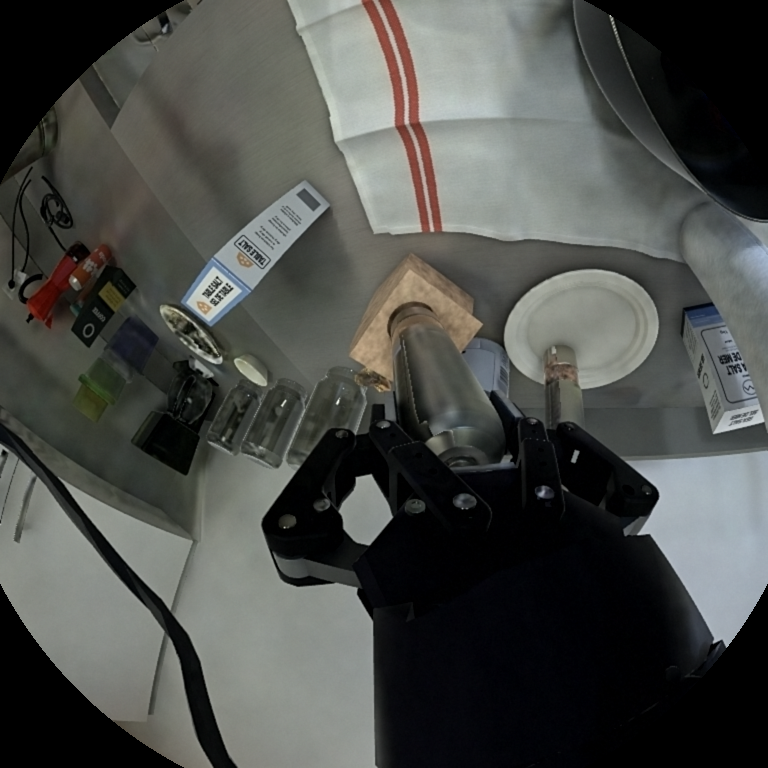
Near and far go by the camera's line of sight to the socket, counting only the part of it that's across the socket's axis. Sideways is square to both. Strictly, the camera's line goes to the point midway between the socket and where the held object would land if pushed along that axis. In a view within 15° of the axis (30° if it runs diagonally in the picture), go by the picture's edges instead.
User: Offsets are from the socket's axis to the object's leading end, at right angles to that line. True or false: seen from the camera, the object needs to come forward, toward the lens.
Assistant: True
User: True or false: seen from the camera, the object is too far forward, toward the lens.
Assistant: False
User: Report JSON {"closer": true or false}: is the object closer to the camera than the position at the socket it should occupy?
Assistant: {"closer": false}
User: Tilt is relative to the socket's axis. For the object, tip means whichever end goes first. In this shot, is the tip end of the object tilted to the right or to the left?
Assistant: It's tilted to the right.
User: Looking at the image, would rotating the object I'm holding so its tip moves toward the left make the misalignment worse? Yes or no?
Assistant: No
